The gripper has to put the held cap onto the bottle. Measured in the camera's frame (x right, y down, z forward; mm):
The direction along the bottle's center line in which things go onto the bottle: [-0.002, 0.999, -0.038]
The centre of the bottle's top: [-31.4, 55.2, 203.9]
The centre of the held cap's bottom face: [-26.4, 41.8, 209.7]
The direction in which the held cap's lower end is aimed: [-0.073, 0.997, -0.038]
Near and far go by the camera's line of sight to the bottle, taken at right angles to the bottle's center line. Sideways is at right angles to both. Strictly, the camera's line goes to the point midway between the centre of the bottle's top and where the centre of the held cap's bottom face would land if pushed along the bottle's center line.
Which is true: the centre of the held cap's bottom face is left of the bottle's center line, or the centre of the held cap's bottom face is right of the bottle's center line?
right

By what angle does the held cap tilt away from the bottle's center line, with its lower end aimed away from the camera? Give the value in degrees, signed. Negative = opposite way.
+1

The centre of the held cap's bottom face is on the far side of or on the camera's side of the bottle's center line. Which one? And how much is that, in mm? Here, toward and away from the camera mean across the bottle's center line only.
4.6 mm to the far side

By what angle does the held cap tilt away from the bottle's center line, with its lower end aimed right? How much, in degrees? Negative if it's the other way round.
-4
